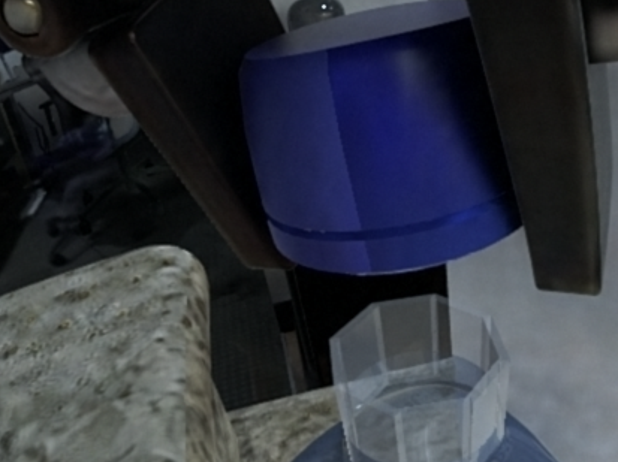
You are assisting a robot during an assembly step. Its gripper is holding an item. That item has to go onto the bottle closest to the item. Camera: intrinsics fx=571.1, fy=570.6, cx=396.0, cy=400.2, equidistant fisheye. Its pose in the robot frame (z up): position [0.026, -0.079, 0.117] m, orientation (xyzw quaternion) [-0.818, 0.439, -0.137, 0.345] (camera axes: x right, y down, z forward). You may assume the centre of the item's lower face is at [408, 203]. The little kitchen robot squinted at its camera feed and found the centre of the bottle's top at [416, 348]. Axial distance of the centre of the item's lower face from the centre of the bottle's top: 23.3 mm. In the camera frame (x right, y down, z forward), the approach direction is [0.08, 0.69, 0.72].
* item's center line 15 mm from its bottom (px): [381, 80]
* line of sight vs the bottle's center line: 49°
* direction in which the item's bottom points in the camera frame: [0.19, 0.69, 0.70]
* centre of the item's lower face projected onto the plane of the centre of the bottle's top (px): [419, 353]
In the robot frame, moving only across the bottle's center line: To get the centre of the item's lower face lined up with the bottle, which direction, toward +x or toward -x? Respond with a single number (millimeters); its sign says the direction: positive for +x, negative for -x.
0.7
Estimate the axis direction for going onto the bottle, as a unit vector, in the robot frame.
[0.00, 0.00, -1.00]
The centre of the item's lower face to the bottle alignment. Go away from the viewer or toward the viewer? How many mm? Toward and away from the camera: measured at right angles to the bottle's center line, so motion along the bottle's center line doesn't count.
1.1 mm away
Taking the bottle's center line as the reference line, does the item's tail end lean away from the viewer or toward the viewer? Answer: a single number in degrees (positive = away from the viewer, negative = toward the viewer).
1
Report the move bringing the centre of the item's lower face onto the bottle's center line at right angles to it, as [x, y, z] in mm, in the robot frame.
[0.7, 0.9, 0.0]
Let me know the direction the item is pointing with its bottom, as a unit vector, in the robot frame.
[0.06, -0.10, -0.99]
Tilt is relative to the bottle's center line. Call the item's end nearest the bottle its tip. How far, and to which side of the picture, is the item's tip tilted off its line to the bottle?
7° to the right
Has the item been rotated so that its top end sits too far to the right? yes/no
no
